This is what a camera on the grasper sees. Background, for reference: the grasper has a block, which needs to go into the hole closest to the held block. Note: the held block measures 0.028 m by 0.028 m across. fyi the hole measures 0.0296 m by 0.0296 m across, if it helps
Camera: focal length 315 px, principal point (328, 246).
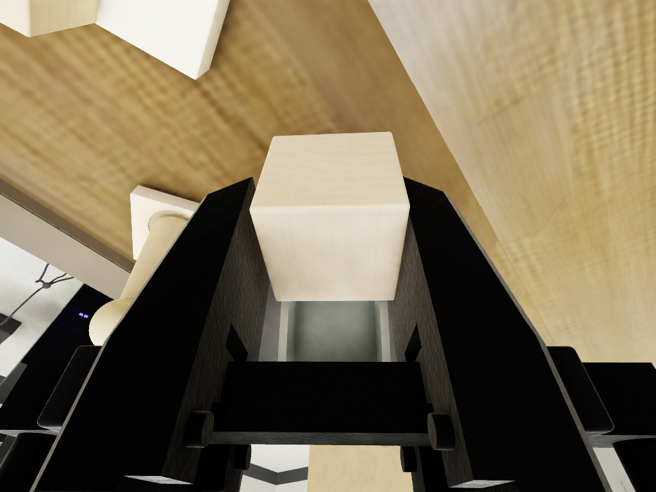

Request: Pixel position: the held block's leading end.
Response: (335, 258)
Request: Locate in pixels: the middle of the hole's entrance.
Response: (333, 313)
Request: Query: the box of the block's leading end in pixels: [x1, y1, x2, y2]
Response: [275, 222, 395, 302]
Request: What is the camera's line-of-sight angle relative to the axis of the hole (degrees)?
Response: 8.4 deg
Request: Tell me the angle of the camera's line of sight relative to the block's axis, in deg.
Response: 42.8 deg
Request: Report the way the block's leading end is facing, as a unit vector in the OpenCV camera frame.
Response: [0.05, 0.71, 0.71]
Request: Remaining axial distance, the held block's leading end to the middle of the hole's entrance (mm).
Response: Hard to tell when looking along the axis: roughly 22 to 33 mm. A side view would help.
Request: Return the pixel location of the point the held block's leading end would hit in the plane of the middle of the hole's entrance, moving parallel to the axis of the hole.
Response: (337, 279)
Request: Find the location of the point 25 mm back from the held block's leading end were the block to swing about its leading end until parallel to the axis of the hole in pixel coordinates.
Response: (331, 217)
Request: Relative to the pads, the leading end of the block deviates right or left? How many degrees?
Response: Right, 1.7 deg
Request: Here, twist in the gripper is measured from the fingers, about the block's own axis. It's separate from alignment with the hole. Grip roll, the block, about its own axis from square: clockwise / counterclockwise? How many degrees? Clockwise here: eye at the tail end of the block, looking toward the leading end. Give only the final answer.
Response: Clockwise, 0.9 deg
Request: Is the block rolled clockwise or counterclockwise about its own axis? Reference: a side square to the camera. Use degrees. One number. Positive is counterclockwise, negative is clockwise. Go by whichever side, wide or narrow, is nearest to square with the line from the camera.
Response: -3.0
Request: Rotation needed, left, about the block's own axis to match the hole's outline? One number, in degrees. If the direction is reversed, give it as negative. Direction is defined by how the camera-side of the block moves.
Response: 0.2
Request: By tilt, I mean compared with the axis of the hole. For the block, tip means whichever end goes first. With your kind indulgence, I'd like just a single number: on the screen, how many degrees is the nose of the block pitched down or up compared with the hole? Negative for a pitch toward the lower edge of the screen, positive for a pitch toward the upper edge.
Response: -24.6°
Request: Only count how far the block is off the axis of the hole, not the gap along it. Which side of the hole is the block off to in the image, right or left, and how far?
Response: Right, 1.3 mm
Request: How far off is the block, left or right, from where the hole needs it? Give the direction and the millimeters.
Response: 1.3 mm right
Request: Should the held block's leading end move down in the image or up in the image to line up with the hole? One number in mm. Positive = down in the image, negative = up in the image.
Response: 11.1
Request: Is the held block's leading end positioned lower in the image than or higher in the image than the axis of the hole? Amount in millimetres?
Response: Higher, 11.1 mm
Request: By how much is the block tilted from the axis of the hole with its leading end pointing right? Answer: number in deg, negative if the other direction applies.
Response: 0.3
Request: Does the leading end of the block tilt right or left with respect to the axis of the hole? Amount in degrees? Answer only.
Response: Right, 0.3 deg
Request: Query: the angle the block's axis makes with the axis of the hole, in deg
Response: 24.6 deg
